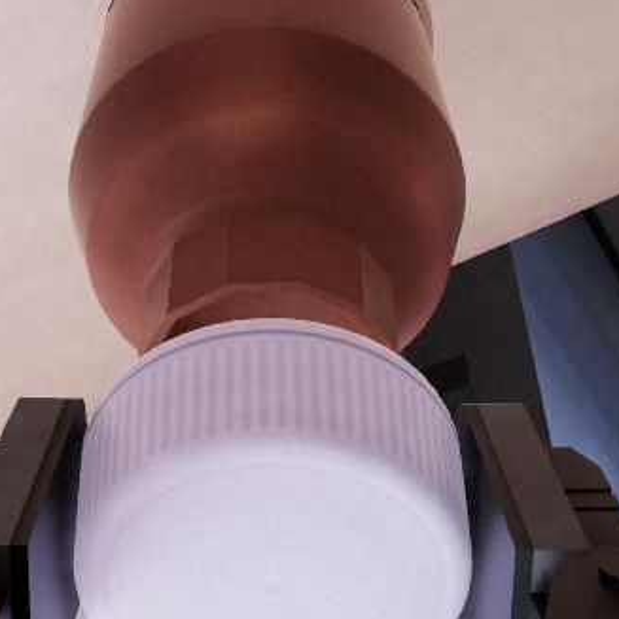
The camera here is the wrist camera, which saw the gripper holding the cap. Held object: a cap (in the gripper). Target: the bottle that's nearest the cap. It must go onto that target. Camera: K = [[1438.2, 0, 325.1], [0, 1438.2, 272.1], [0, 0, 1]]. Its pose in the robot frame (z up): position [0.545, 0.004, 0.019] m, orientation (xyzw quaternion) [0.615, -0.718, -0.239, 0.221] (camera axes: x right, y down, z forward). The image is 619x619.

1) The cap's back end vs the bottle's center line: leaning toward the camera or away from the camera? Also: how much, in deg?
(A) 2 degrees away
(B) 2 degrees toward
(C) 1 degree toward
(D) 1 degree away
B
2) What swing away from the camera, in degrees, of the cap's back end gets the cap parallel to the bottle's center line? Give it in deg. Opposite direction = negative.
2
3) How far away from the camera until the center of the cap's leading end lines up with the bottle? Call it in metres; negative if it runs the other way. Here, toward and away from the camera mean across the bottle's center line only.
0.0167
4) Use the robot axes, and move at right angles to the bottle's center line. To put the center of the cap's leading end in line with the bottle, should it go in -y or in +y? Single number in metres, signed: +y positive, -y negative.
0.0033
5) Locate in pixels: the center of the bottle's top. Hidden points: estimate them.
(269, 384)
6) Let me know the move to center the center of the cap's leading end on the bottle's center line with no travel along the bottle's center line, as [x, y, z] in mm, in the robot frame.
[-16.3, 3.3, 0.0]
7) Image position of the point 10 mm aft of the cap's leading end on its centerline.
(271, 524)
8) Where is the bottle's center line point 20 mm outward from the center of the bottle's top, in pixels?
(268, 493)
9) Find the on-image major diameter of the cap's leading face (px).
372
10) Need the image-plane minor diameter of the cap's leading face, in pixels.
272
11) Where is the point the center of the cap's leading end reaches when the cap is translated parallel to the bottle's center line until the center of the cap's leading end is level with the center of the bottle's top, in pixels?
(272, 287)
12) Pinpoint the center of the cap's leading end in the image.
(271, 458)
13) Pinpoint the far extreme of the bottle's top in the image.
(268, 477)
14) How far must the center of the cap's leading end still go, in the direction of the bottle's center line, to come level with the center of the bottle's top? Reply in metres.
0.0305 m
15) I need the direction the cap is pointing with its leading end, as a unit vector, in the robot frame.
[-0.03, 0.00, -1.00]
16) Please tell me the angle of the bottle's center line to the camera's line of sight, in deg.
42
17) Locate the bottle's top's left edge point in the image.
(136, 383)
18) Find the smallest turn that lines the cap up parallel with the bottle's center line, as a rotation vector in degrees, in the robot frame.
[0, -2, 0]
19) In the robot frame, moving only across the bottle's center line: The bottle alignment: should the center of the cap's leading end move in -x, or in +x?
-x
